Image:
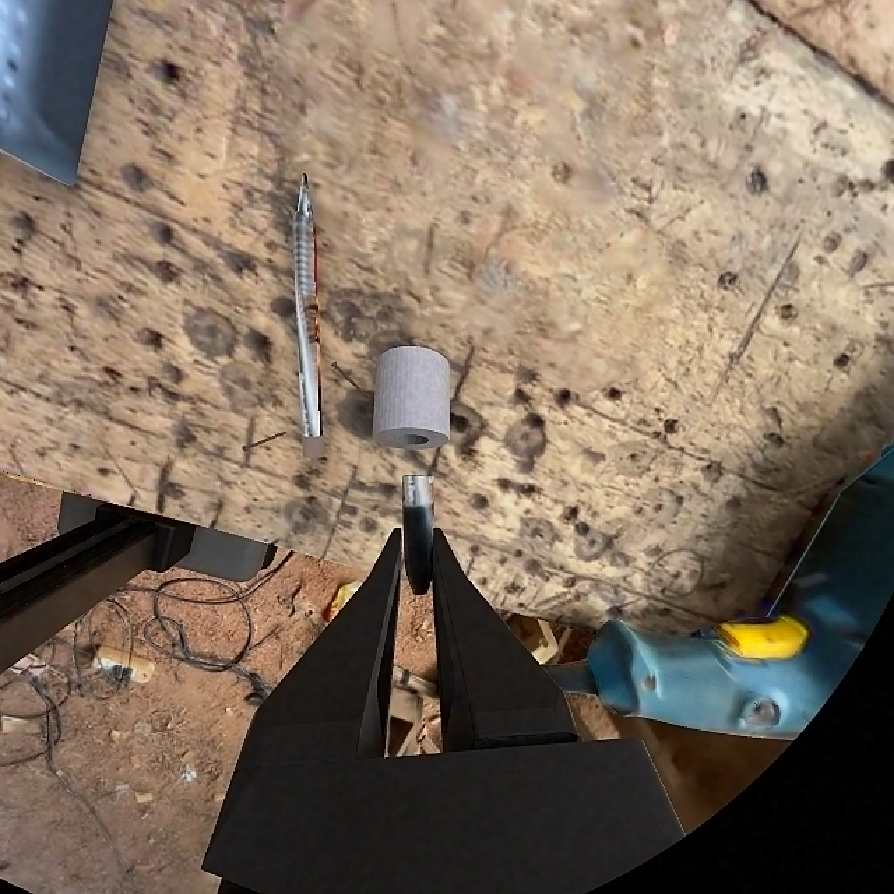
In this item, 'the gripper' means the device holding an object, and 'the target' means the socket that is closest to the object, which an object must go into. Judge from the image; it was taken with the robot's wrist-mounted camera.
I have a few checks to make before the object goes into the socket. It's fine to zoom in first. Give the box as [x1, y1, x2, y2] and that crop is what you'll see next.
[320, 390, 540, 610]
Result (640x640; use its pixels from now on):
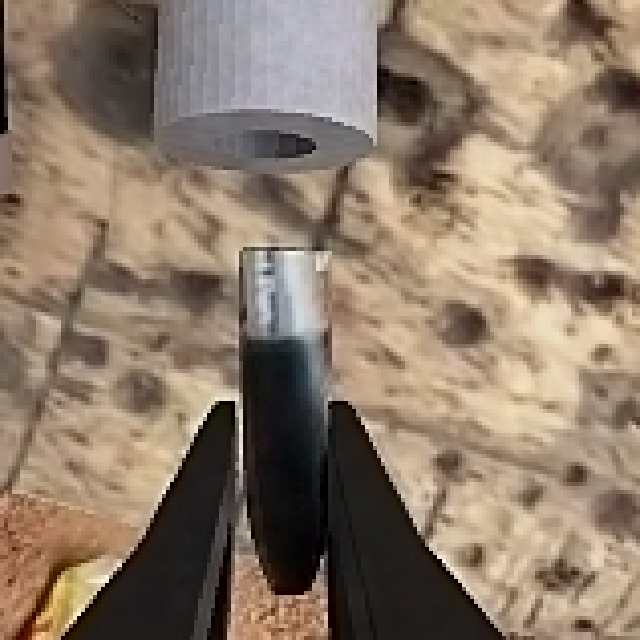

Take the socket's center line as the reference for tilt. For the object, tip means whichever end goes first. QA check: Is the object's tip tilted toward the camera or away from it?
The tip is tilted 11.5° toward the camera.

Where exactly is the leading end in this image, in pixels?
(286, 248)

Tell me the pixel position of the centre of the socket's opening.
(265, 145)

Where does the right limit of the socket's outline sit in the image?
(317, 147)

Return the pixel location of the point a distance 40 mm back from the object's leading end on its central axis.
(285, 528)

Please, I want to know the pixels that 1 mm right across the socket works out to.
6.9

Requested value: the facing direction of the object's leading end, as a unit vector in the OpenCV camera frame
[0.00, -1.00, 0.07]

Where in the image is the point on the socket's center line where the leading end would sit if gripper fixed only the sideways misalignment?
(262, 243)

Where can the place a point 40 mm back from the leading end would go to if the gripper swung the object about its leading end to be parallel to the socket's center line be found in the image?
(280, 542)

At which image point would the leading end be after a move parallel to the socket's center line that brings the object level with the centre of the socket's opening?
(288, 152)
